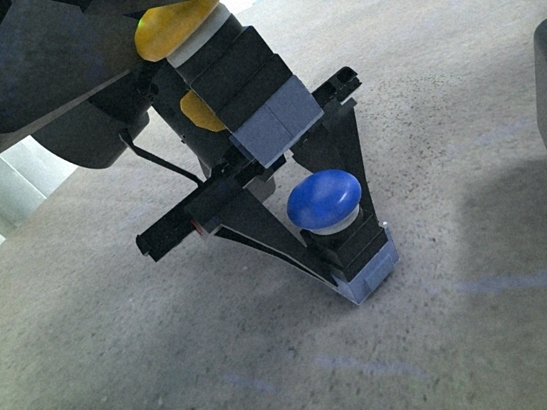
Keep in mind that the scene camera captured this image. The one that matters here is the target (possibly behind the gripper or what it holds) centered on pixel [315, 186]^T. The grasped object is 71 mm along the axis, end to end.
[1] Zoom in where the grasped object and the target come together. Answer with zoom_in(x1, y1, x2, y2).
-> zoom_in(110, 0, 400, 290)
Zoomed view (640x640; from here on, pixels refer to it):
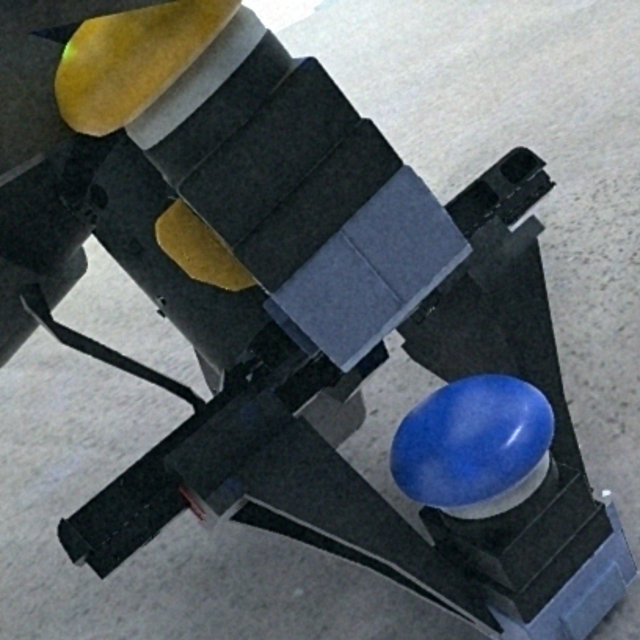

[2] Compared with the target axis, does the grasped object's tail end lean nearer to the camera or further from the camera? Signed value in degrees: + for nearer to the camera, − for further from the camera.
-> -3

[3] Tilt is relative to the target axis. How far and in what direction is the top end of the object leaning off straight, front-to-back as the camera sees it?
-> 3° away from the camera
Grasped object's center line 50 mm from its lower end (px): (199,97)

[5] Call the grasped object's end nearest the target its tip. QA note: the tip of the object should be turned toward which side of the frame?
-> Left
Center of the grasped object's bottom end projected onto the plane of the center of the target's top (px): (438,421)
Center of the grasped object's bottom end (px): (371,295)
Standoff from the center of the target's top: 36.4 mm

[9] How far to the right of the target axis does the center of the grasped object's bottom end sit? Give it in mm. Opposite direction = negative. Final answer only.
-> -4.1

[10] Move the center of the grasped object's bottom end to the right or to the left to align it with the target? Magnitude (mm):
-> Right, 4.1 mm
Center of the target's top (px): (453,413)
